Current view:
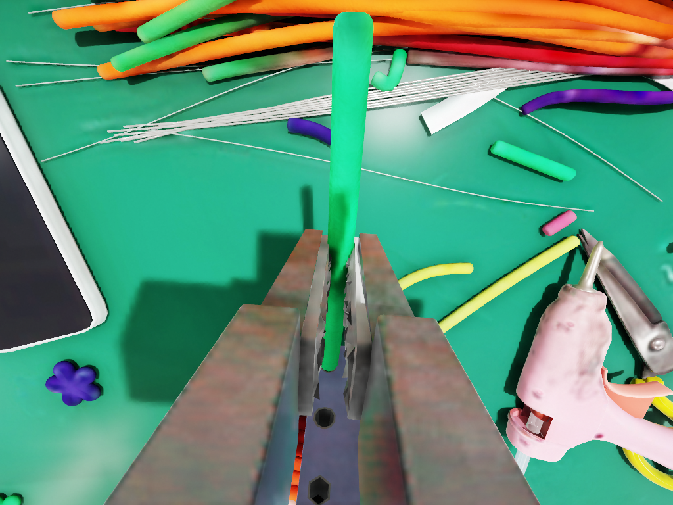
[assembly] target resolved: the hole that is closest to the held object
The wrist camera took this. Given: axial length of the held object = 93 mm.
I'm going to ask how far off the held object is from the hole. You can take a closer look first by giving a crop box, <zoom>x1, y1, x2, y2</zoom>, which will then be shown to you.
<zoom>250, 270, 430, 450</zoom>
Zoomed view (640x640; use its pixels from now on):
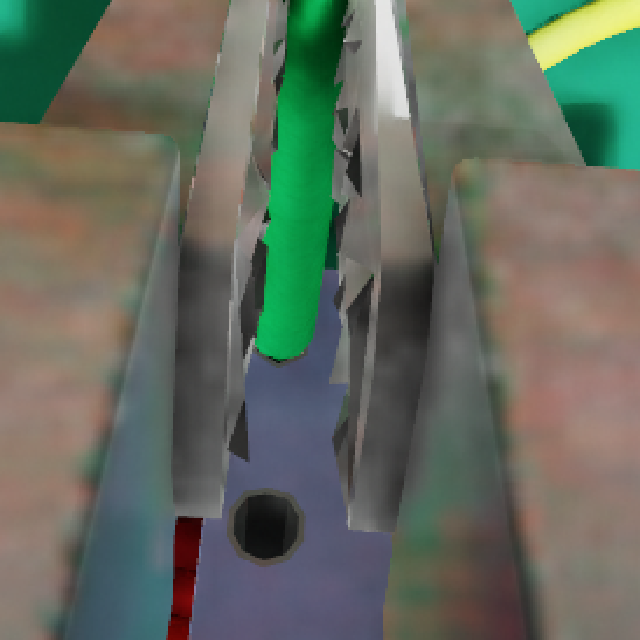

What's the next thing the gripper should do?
Shift the held object 2.2 mm towards the camera. Then push it straight in.
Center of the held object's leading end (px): (281, 336)
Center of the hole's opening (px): (266, 524)
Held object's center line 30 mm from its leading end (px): (297, 120)
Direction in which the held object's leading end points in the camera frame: [-0.06, 0.80, 0.59]
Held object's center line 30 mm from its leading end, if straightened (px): (301, 119)
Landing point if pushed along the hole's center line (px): (265, 505)
